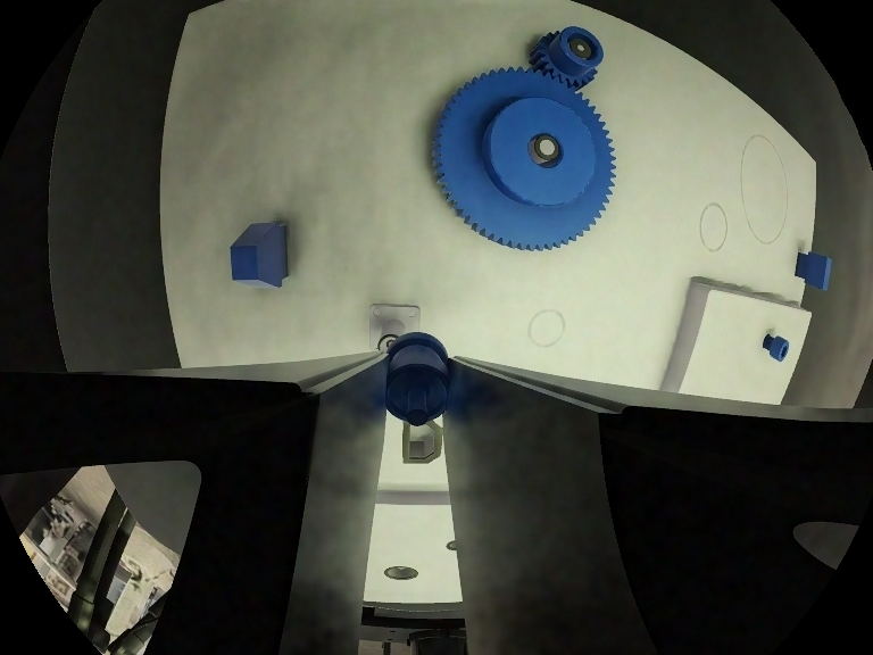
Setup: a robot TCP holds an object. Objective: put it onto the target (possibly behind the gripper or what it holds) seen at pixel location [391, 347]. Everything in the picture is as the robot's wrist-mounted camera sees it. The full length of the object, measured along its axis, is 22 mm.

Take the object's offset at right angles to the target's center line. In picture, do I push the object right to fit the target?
No
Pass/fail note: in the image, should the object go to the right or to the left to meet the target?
To the left
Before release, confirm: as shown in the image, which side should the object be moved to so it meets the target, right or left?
Left
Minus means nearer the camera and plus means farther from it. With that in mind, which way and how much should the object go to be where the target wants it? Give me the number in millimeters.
+8.1 mm
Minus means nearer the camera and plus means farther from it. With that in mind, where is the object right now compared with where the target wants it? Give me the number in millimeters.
-8.1 mm
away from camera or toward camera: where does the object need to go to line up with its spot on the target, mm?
away from camera, 8.1 mm
